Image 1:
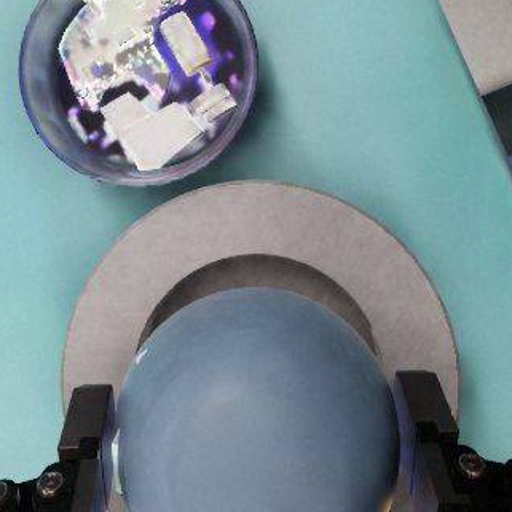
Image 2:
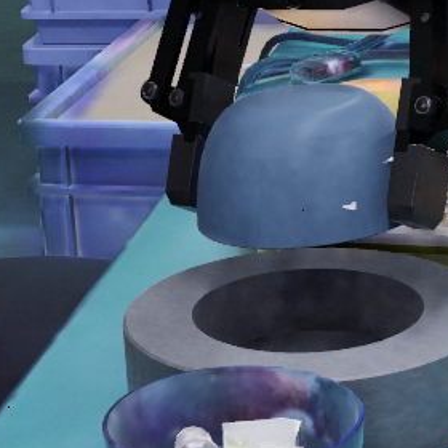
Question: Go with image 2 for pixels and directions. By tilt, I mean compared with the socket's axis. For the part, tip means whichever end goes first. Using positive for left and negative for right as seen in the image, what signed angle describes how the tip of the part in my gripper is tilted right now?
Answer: -4°
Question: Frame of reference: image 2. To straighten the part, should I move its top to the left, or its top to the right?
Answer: Top to the right
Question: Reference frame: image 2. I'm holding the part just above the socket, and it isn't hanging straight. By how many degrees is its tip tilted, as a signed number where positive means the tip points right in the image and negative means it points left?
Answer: 4°
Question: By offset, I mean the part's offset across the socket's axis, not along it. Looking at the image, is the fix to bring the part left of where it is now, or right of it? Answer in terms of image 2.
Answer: The fix is to bring it left.
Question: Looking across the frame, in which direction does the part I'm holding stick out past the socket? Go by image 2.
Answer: To the right.
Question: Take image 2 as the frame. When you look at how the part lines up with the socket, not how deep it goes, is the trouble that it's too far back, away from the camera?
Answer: Yes
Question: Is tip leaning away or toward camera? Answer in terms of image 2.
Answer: toward
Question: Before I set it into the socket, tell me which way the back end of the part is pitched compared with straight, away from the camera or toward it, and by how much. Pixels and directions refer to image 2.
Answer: Away from the camera by 2°
